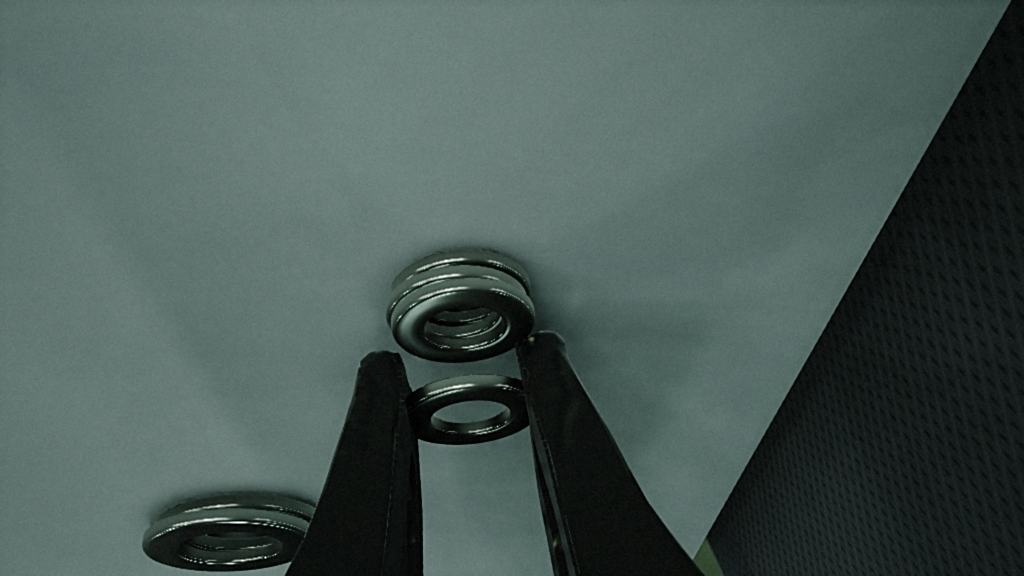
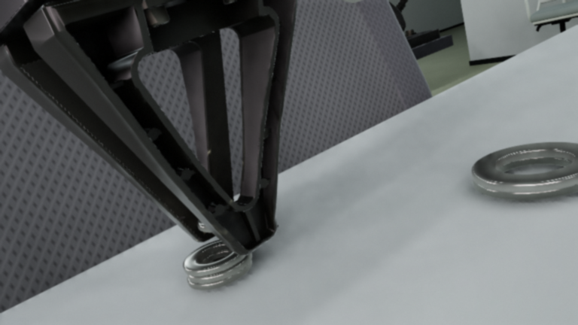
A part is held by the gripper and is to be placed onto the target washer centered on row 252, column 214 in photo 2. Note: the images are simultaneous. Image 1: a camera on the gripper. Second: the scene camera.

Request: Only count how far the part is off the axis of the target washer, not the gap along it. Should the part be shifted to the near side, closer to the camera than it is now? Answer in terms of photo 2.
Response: Yes
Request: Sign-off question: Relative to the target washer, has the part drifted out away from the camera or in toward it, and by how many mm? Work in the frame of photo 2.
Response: Out away from the camera, 3.2 mm
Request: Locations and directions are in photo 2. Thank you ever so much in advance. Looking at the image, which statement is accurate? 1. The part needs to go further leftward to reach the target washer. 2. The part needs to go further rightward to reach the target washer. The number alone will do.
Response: 1
